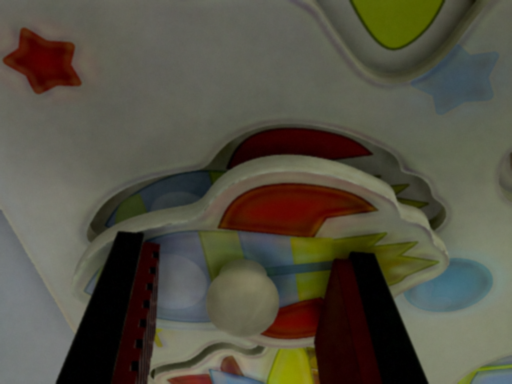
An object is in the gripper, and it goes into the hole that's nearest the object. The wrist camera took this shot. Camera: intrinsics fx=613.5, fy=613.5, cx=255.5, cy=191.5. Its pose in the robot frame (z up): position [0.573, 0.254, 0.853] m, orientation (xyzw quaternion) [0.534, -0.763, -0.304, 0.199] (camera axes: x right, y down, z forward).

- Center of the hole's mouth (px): [264, 223]
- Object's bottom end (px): [259, 255]
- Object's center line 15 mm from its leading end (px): [260, 317]
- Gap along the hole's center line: 8.1 mm
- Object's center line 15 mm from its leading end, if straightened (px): [258, 321]
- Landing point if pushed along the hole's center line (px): [260, 225]
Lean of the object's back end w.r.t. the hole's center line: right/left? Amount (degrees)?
Right, 1°
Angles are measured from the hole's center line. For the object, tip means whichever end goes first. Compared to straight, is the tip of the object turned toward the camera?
No
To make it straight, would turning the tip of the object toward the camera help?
Yes
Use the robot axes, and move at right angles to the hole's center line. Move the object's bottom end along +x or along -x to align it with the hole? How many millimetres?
+x, 0.3 mm
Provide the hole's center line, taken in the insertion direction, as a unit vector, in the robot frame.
[0.00, 0.00, -1.00]
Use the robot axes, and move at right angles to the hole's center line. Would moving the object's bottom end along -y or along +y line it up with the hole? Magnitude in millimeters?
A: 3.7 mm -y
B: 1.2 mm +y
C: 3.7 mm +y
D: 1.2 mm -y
D
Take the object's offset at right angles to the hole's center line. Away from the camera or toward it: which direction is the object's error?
Away from the camera.
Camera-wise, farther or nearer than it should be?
Farther
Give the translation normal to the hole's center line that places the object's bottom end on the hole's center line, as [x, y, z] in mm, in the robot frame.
[0.3, -1.2, 0.0]
